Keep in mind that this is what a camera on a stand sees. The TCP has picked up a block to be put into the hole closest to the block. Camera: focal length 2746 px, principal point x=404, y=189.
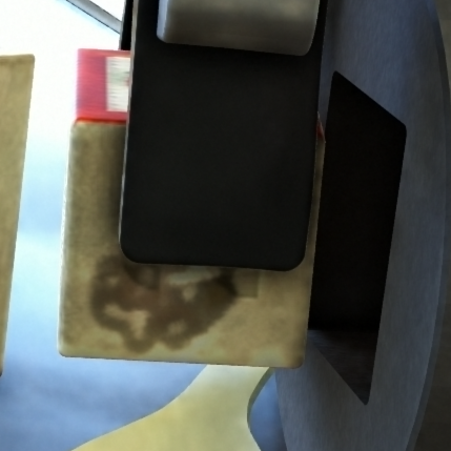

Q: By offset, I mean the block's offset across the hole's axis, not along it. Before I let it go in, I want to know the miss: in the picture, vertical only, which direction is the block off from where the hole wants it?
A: Up
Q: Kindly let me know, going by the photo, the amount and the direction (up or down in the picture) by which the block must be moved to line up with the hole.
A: Down, 2.2 mm
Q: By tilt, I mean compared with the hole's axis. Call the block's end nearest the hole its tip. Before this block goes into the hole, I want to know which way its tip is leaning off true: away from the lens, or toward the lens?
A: Toward the lens
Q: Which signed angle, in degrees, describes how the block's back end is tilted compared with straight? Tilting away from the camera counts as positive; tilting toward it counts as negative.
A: +10°
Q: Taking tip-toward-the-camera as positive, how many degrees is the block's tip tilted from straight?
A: 10 degrees
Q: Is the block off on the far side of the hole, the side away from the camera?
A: Yes
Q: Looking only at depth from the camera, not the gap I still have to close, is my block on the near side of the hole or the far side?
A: It's on the far side.
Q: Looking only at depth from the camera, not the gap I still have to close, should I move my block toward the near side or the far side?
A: Toward the near side.
